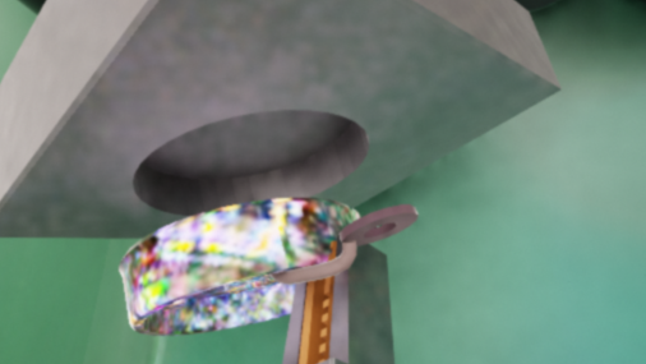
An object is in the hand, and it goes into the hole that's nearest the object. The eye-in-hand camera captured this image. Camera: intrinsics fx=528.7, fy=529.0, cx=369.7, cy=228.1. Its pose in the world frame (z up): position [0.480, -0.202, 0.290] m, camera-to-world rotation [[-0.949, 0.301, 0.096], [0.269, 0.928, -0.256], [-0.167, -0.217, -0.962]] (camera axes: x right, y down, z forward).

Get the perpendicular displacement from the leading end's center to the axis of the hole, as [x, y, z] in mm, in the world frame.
[-8.4, 0.0, -1.9]
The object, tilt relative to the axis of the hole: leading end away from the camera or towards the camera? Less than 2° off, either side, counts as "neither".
neither
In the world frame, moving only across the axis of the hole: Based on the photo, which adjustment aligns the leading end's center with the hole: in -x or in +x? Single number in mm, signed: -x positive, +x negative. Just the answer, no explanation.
+8.4
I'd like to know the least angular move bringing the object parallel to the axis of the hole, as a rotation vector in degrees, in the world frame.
[-1, 0, 0]
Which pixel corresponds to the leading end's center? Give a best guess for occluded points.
(246, 242)
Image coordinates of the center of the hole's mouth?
(258, 172)
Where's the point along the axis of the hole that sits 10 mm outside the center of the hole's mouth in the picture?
(264, 199)
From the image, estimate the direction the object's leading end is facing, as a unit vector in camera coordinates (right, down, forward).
[-0.26, -0.92, 0.27]
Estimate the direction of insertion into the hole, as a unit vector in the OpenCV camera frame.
[-0.27, -0.93, 0.26]
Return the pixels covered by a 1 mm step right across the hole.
3.1
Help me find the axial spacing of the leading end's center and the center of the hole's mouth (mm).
22.5
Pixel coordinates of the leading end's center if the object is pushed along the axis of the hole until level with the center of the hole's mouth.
(232, 178)
